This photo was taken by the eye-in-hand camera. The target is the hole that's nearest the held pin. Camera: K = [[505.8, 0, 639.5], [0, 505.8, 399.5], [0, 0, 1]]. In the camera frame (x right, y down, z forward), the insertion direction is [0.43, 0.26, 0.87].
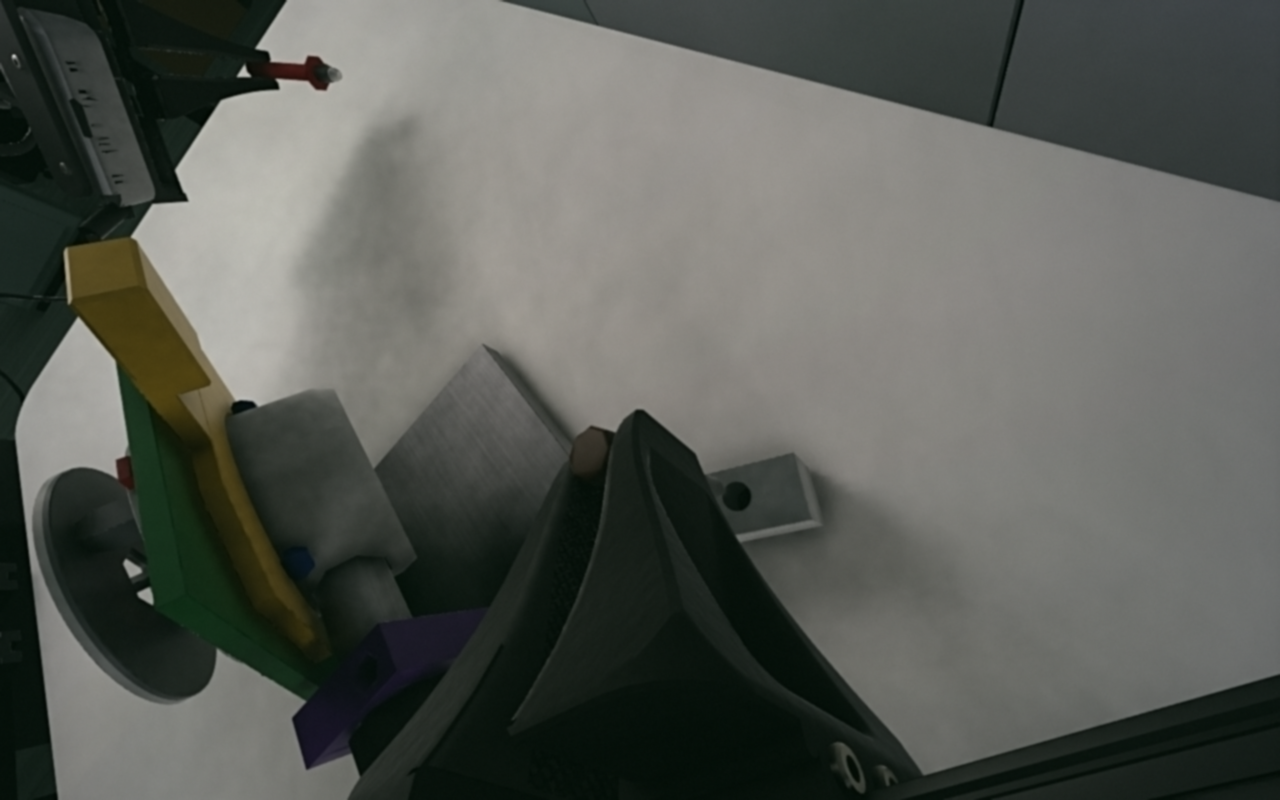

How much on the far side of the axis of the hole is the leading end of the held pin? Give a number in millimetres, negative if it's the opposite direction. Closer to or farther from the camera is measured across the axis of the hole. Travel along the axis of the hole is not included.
1.6

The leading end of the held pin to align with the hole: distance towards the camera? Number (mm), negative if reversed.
1.6

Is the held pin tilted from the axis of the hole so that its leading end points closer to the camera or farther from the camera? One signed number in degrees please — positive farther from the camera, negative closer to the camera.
-12

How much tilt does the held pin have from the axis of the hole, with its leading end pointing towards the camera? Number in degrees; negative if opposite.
12

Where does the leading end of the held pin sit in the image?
(722, 490)

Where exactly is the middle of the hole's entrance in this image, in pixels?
(736, 496)

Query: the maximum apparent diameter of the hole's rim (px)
30

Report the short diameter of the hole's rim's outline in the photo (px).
29

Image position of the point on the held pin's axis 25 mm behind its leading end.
(677, 477)

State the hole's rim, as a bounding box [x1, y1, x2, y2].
[722, 481, 751, 511]

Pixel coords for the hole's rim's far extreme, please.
(722, 491)

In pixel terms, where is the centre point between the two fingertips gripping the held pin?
(626, 458)

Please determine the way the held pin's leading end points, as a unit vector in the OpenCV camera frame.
[0.61, 0.27, 0.75]

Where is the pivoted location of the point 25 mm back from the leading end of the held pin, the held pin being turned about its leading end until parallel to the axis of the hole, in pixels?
(695, 480)

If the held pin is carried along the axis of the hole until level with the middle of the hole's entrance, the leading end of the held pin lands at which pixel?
(732, 493)
